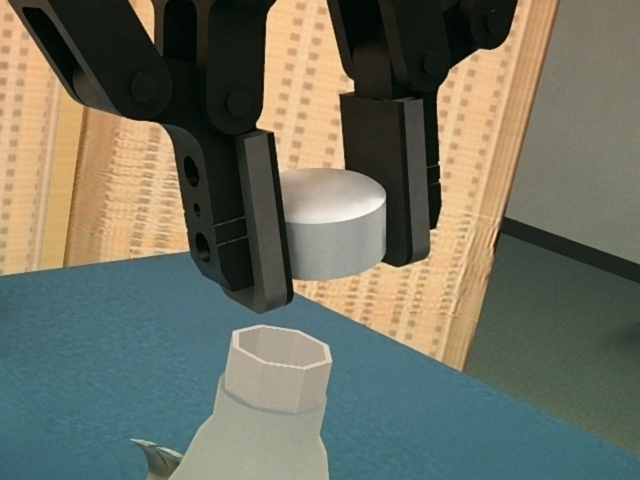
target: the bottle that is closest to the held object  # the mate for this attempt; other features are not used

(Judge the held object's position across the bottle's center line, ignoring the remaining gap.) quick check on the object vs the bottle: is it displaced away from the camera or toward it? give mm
toward the camera, 5.0 mm

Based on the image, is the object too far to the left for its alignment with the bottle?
No

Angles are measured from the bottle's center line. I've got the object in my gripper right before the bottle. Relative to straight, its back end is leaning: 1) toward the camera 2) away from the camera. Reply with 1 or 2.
1

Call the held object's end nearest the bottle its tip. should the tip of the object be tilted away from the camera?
no

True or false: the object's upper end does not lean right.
true

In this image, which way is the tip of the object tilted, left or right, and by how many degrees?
Right, 12 degrees

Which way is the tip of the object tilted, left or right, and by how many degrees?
Right, 12 degrees
